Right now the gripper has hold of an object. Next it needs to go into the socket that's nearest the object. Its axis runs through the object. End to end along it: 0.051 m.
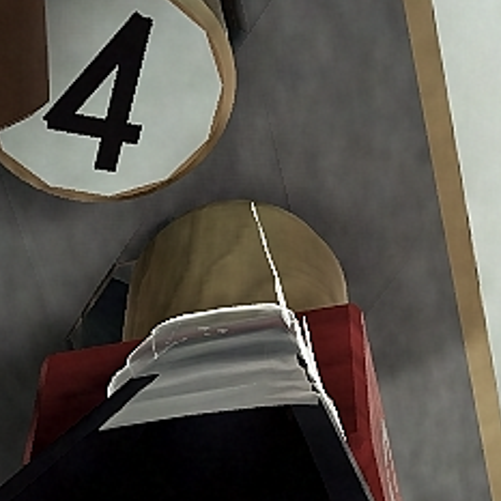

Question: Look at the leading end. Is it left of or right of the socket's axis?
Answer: Right
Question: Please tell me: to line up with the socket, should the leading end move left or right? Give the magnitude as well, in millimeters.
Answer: Left, 6 mm
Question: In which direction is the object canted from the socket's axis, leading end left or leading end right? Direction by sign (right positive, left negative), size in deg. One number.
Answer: +7
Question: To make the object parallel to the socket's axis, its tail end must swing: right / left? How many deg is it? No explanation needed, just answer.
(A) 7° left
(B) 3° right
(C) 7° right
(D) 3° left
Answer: C
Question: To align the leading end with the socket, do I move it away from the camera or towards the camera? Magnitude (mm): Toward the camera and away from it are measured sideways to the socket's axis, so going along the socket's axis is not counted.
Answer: Away, 11 mm
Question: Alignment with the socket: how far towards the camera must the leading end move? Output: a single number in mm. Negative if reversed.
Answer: -11
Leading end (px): (238, 280)
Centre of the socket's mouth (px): (195, 354)
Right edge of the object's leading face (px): (337, 270)
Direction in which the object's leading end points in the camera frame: [-0.01, -0.54, 0.84]
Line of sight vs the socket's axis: 35°
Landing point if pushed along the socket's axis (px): (236, 269)
